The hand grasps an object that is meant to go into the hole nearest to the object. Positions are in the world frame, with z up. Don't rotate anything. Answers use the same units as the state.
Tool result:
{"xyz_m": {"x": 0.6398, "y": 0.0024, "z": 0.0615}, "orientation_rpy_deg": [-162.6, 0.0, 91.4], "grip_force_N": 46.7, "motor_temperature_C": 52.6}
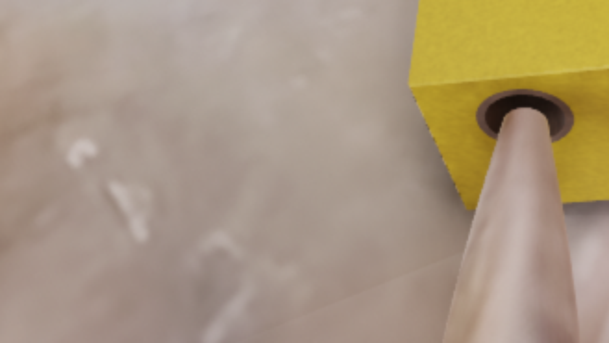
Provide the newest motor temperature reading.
52.6 C
